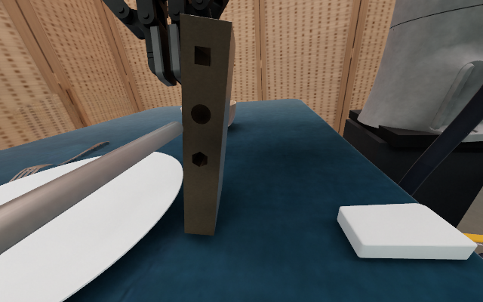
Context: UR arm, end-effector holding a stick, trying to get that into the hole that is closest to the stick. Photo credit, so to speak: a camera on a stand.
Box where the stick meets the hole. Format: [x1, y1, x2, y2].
[120, 60, 240, 180]
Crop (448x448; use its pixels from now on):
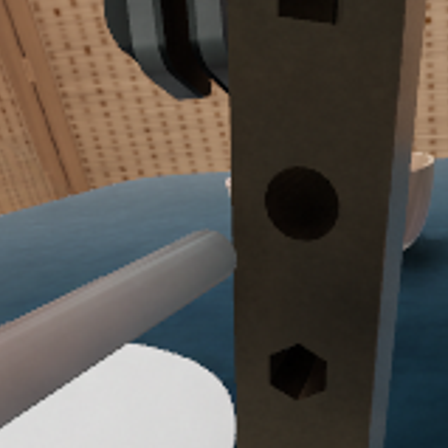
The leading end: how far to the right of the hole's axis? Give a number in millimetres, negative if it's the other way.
-7.0
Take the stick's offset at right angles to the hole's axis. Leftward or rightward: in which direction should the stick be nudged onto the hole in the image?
Rightward
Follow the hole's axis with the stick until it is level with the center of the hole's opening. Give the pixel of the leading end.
(252,224)
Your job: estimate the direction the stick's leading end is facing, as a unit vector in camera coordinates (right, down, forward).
[0.12, -0.41, 0.90]
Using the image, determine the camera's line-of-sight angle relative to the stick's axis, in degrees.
32
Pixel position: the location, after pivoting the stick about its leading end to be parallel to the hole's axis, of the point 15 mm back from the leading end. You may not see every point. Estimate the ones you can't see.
(156,299)
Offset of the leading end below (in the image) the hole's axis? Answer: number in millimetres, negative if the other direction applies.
2.6
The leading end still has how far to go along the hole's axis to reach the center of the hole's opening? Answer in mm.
14.1 mm
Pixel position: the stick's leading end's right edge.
(239,254)
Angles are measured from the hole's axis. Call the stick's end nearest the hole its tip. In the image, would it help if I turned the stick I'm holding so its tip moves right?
No
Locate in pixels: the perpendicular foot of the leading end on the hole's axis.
(273,230)
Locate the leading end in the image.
(214,253)
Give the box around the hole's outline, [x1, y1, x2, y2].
[265, 166, 339, 241]
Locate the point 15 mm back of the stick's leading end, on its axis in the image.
(135,298)
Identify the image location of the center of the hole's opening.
(302,204)
